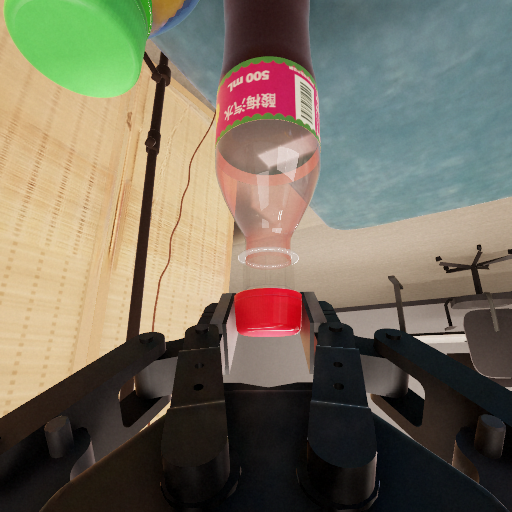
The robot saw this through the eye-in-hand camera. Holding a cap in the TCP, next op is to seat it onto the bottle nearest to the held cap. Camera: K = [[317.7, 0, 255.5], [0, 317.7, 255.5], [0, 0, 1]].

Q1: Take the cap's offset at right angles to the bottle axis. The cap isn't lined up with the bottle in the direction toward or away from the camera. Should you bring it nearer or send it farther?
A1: Farther
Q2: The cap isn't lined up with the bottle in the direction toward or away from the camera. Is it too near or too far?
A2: Too near
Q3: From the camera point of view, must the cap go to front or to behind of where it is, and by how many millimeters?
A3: To behind, 9 mm
